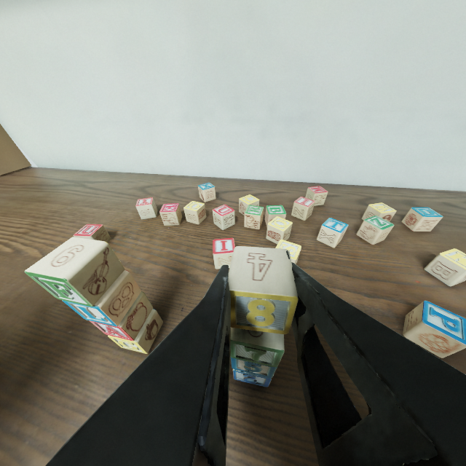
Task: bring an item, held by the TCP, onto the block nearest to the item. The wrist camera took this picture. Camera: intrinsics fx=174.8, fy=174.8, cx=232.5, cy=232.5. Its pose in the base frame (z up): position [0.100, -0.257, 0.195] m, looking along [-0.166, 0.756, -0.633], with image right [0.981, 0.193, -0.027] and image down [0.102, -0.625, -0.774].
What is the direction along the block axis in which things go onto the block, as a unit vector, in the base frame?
[0.00, 0.00, -1.00]
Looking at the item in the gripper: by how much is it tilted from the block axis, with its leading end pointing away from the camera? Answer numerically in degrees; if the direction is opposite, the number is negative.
-5
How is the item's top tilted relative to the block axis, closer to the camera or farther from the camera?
farther
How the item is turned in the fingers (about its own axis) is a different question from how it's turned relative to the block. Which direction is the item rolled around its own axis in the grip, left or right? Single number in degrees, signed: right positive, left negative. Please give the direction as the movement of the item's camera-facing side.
-8
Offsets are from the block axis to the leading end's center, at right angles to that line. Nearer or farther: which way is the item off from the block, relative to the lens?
Farther
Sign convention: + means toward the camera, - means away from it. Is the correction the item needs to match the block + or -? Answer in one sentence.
The correction is +.
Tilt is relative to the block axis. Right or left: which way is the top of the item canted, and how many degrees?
Left, 2 degrees
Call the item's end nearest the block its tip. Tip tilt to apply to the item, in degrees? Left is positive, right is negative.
+2°
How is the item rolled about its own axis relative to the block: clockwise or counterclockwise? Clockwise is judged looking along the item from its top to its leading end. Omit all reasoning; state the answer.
counterclockwise
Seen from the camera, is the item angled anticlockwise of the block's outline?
Yes
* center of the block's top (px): [258, 316]
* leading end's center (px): [258, 304]
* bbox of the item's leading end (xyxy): [228, 281, 288, 335]
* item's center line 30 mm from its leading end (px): [261, 266]
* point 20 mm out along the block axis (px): [260, 298]
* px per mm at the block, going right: 1.7
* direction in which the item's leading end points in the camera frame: [0.04, 0.83, 0.56]
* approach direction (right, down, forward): [0.03, 0.77, 0.63]
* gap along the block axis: 9.3 mm
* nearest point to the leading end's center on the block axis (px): [259, 308]
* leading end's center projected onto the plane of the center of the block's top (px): [257, 312]
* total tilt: 5°
